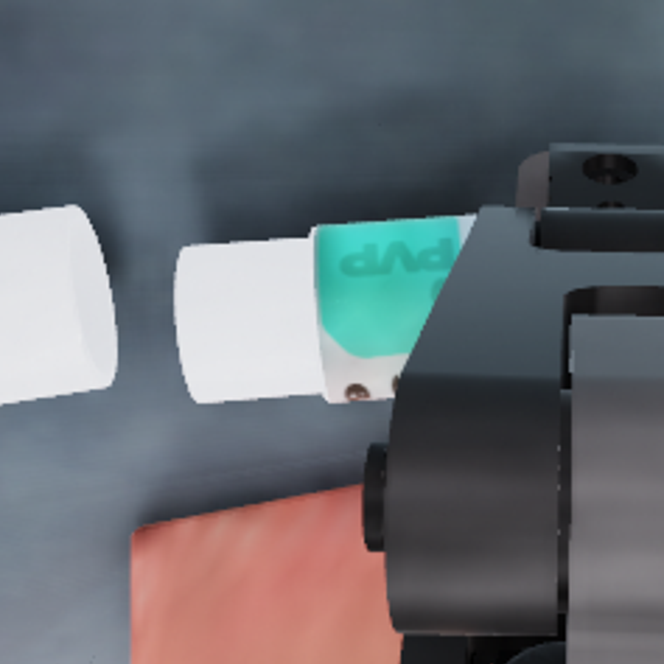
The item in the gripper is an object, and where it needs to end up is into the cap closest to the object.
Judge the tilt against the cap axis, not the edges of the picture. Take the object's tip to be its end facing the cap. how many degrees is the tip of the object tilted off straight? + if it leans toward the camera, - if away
-4°
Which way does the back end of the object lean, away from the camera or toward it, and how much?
Toward the camera, 4 degrees.
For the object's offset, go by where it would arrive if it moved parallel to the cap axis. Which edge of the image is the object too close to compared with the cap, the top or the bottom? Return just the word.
bottom
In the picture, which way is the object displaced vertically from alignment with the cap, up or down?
Down
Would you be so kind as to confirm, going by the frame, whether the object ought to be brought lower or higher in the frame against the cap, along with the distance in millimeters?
Higher, 5.5 mm
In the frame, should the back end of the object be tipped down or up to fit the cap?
up
